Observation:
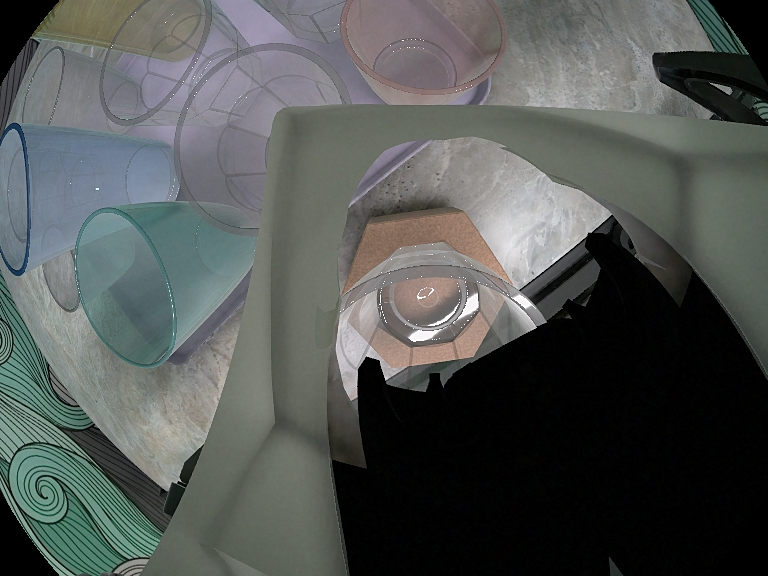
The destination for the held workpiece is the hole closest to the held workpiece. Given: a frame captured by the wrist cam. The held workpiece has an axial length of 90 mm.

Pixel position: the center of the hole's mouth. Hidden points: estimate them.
(426, 297)
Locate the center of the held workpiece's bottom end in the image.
(427, 295)
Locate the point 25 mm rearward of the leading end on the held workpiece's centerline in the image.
(429, 312)
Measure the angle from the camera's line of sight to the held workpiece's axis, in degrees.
20
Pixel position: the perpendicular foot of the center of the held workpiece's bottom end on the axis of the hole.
(427, 301)
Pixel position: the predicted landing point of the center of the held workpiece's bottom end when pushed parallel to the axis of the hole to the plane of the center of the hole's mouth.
(426, 291)
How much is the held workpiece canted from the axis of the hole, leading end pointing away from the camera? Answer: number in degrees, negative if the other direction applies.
2
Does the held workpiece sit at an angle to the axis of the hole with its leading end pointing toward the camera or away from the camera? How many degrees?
2° away
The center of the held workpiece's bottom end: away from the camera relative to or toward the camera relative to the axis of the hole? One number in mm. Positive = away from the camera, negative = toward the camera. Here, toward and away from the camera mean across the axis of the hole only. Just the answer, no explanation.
-3.5
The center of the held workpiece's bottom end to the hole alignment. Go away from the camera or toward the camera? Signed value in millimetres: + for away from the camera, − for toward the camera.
3.5
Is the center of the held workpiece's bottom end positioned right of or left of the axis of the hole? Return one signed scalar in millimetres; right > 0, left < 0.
1.2
